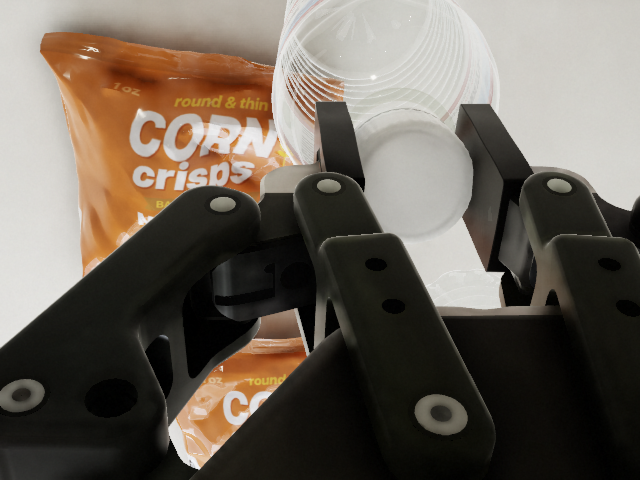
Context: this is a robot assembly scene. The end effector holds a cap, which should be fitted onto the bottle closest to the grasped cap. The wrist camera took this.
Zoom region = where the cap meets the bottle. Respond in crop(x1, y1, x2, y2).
crop(260, 50, 480, 270)
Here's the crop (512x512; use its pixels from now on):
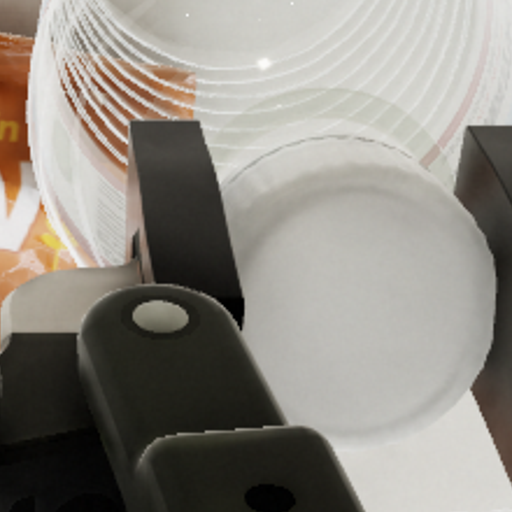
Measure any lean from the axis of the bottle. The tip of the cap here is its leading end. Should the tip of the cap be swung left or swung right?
It should be swung right.
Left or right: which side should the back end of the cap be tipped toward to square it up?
Left
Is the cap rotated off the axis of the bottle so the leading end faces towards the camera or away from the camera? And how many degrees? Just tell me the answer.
7.0° away
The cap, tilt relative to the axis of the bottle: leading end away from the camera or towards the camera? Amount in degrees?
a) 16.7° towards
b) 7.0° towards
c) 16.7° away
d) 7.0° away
d
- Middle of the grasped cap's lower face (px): [327, 274]
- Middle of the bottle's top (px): [319, 229]
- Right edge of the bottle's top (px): [459, 190]
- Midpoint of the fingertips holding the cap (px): [320, 208]
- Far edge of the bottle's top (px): [352, 352]
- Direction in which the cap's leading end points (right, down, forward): [-0.06, -0.35, 0.93]
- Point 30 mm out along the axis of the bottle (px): [353, 355]
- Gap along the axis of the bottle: 11.7 mm
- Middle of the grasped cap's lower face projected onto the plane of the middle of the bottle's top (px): [315, 230]
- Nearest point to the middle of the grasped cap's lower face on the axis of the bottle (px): [331, 273]
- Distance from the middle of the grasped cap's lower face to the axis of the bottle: 0.4 mm
